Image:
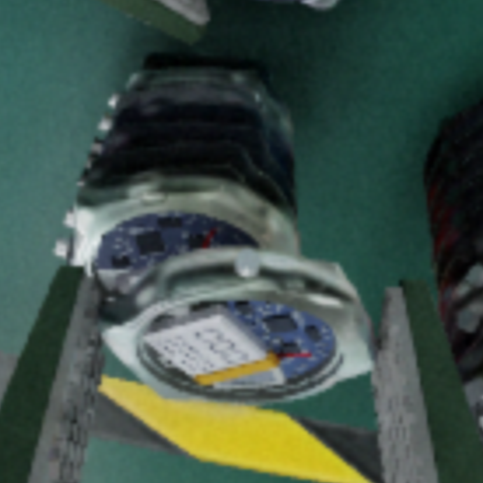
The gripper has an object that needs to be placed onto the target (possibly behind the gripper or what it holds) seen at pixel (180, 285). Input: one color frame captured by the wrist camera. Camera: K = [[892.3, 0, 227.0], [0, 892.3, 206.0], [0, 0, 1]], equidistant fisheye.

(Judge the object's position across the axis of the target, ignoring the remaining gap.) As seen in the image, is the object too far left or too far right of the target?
Too far right

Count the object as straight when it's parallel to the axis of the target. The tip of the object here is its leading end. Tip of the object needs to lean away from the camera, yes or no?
Yes

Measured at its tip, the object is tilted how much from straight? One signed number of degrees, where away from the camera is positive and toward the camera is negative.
-9°

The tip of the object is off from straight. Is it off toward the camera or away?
toward
